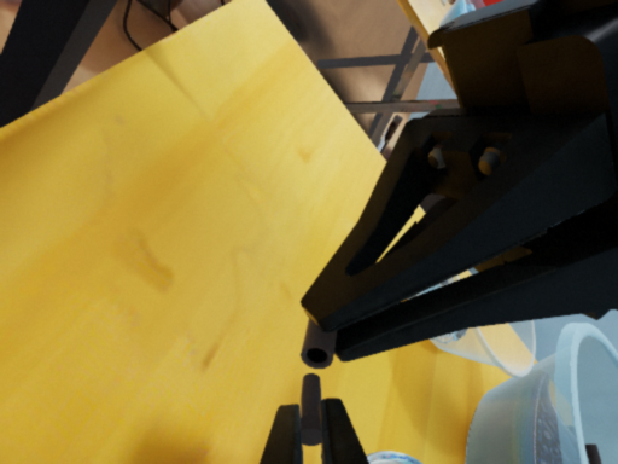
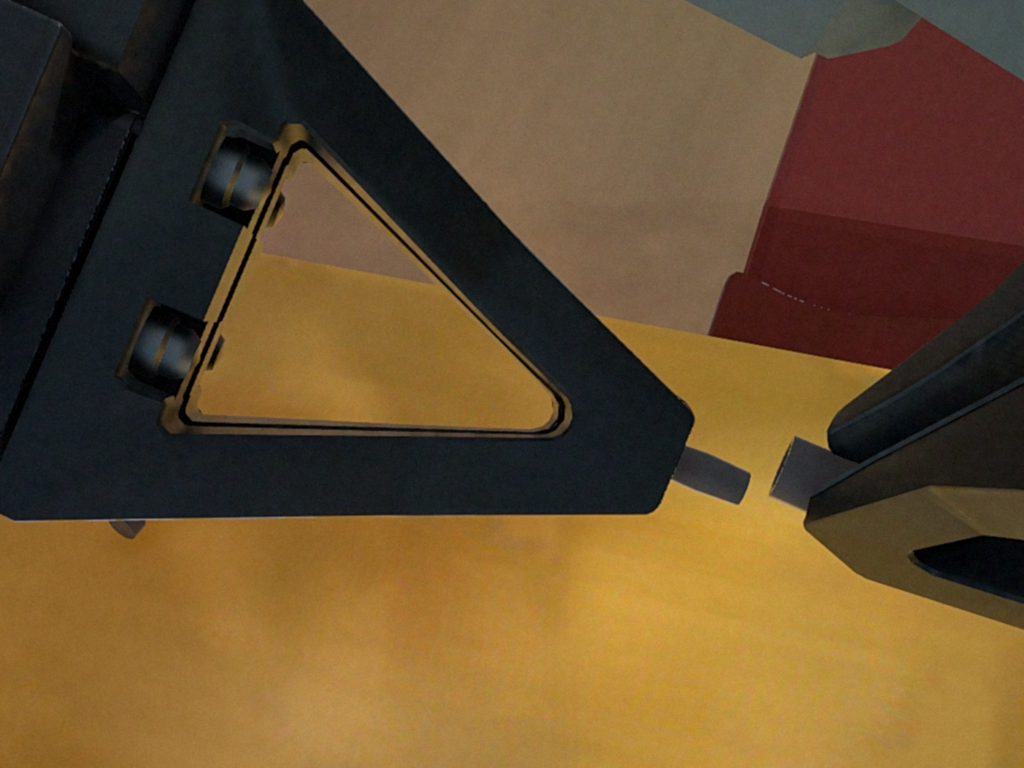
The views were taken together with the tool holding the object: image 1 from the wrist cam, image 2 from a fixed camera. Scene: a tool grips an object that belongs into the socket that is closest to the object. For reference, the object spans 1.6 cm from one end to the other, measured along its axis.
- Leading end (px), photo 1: x=311, y=379
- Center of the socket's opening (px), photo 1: x=316, y=357
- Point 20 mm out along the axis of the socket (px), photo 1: x=302, y=425
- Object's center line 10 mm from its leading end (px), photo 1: x=311, y=413
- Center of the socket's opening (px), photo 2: x=781, y=466
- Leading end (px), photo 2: x=743, y=489
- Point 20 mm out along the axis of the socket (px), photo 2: x=638, y=404
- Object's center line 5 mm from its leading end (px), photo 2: x=707, y=474
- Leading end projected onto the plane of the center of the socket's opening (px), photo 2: x=767, y=499
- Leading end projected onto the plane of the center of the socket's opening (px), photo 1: x=313, y=369

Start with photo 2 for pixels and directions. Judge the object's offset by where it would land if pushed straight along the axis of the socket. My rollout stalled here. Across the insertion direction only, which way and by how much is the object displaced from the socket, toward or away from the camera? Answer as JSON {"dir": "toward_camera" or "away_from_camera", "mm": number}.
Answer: {"dir": "away_from_camera", "mm": 1}

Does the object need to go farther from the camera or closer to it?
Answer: Closer to the camera, by 1 mm.

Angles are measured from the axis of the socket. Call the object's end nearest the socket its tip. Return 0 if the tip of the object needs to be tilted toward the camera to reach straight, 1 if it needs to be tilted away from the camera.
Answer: 0

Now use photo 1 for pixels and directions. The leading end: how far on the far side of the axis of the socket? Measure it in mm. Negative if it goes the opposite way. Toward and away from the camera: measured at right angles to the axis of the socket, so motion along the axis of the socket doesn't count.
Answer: 5
